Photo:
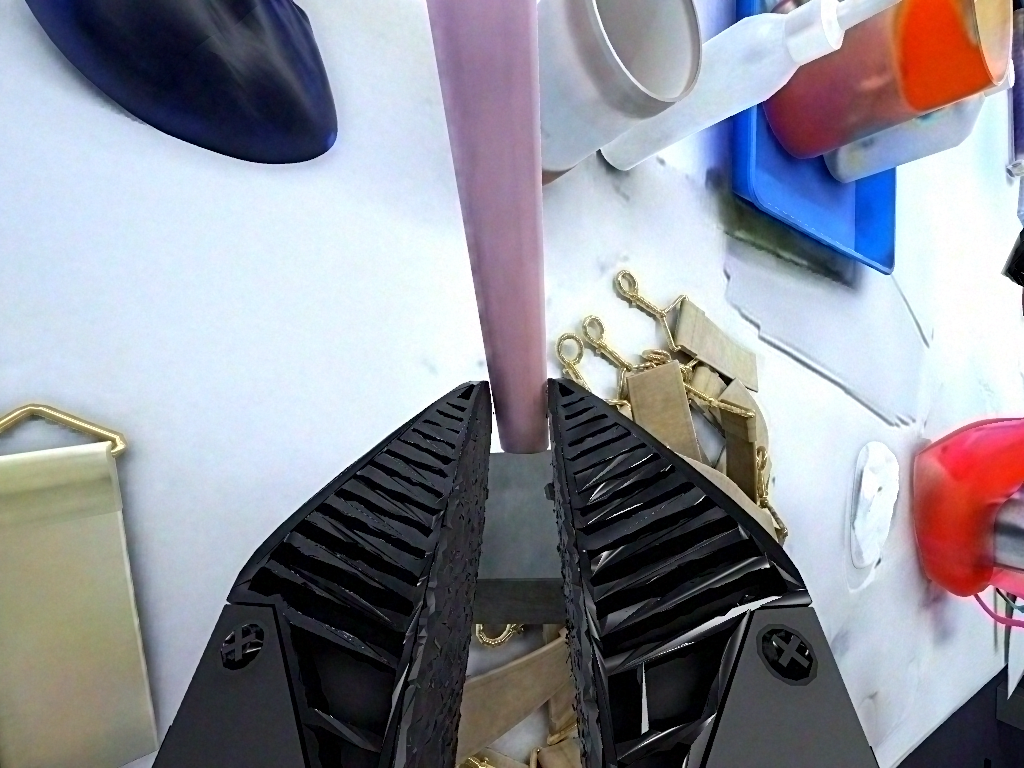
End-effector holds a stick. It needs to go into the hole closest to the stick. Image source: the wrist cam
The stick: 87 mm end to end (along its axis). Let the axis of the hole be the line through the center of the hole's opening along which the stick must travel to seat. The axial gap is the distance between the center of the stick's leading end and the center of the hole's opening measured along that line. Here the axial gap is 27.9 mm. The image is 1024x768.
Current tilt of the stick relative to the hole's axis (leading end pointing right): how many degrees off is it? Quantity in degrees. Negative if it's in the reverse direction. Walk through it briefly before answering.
Leading end at (525,447)
50 mm back along its center line: (508,273)
If it were straight, that would be at (481,280)
The difference has a component of 28.0 px right
At about 6.03 px/mm, that's 28.0 / 6.03 = 4.6 mm
Its tail end leans asin(4.6 / 50) = 5° that way, so its leading end points left
Final answer: -5
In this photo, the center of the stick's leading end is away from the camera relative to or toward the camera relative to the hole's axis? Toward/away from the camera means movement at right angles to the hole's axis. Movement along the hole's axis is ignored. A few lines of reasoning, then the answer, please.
Leading end at (525,447), hole at (564,490)
Gap along the axis ≈ 27.9 mm
Pushed straight in, it lands at (538,499)
Its miss has a component of 3.6 px toward the camera
Scale that way ≈ 3.08 px/mm
Offset = 3.6 / 3.08 = 1.2 mm
Final answer: toward
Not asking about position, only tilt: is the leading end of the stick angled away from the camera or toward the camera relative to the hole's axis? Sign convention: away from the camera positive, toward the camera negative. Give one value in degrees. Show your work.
Leading end at (525,447)
50 mm back along its center line: (508,273)
If it were straight, that would be at (481,280)
The difference has a component of 2.4 px away from the camera
At about 3.4 px/mm, that's 2.4 / 3.4 = 0.7 mm
Its tail end leans asin(0.7 / 50) = 1° that way, so its leading end points toward the camera
Final answer: -1
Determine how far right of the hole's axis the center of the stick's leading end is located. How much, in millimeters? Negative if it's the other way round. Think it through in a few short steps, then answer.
Leading end at (525,447), hole at (564,490)
Gap along the axis ≈ 27.9 mm
Pushed straight in, it lands at (538,499)
Its miss has a component of 27.4 px left
Scale that way ≈ 3.36 px/mm
Offset = 27.4 / 3.36 = 8.2 mm
Final answer: -8.2
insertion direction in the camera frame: [0.17, 0.66, 0.73]
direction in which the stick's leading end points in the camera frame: [0.08, 0.69, 0.72]
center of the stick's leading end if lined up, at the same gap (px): (556,437)
